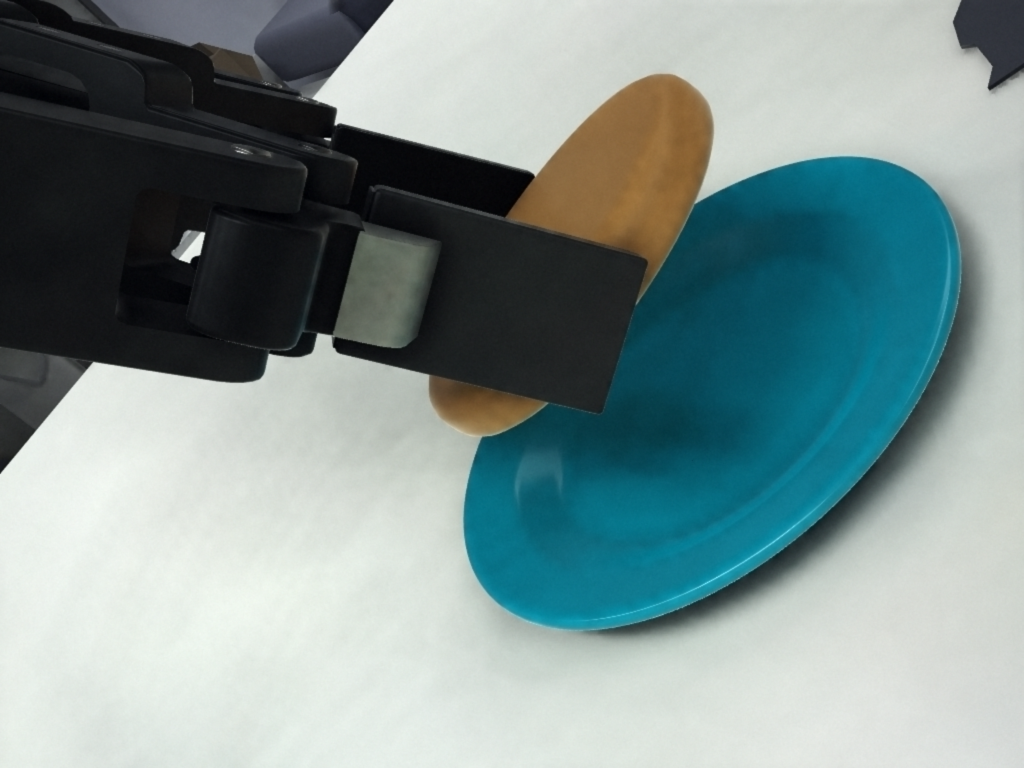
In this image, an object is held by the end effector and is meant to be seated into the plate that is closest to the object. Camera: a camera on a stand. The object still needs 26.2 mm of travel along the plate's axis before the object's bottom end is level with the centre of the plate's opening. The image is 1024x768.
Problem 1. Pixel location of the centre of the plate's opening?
[682, 371]
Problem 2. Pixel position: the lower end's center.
[587, 271]
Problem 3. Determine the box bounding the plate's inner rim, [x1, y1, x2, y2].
[483, 175, 925, 598]
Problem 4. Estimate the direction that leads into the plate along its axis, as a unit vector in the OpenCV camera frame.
[0.65, 0.62, 0.44]
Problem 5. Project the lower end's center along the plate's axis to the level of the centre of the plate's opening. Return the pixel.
[683, 372]
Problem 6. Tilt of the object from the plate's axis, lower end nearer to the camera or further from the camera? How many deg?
Nearer, 9°
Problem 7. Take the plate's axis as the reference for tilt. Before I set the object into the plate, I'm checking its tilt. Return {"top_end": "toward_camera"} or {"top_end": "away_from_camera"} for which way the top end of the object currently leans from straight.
{"top_end": "away_from_camera"}
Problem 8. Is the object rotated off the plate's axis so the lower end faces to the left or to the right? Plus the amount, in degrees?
Right, 11°
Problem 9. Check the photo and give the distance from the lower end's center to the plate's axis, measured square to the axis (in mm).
0.4 mm
